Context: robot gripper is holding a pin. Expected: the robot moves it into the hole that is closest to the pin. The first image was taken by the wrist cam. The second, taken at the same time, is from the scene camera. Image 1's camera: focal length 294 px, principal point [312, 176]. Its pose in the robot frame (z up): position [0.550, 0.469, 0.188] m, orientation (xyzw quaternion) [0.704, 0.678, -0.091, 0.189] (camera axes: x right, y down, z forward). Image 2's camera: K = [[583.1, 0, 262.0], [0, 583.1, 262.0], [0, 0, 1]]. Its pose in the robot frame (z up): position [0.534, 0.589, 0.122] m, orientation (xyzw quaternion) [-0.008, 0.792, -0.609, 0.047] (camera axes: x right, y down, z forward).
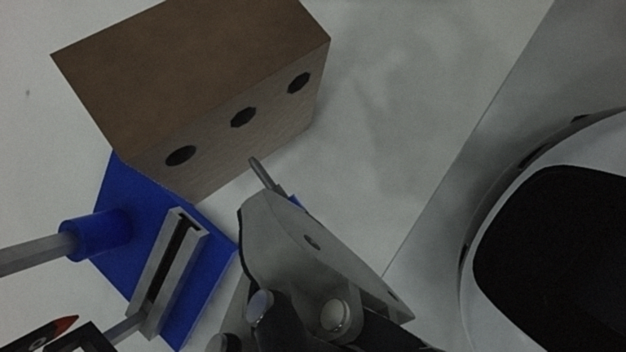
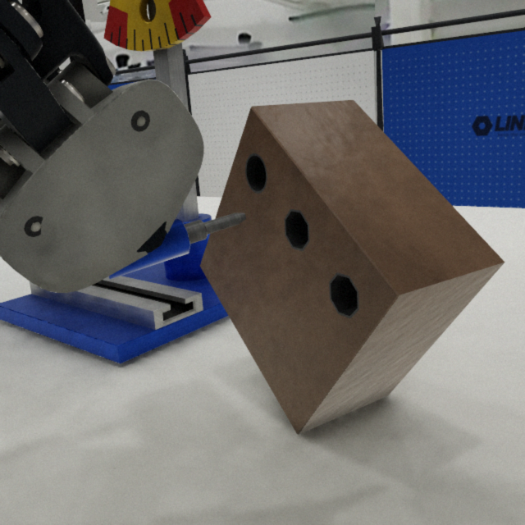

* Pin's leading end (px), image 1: [250, 157]
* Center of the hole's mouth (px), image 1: [243, 117]
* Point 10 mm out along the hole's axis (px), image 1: [257, 135]
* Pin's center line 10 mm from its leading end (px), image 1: [265, 178]
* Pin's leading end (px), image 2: [244, 216]
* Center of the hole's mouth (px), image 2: [296, 230]
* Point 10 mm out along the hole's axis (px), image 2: [272, 234]
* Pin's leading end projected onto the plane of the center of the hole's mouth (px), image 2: [286, 208]
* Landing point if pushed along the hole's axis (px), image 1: [225, 125]
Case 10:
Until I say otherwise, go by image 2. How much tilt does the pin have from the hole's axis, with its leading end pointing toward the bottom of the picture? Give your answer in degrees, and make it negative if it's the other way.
-7
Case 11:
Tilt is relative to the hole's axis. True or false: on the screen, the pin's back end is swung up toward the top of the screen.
False
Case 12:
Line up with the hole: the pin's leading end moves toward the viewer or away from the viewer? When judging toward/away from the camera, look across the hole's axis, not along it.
Toward
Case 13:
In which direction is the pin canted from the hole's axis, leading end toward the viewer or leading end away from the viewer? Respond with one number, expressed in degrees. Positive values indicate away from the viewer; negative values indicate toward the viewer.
-7
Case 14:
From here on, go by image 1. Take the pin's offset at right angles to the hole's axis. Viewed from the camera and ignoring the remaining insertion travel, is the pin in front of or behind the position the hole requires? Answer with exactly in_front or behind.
in_front
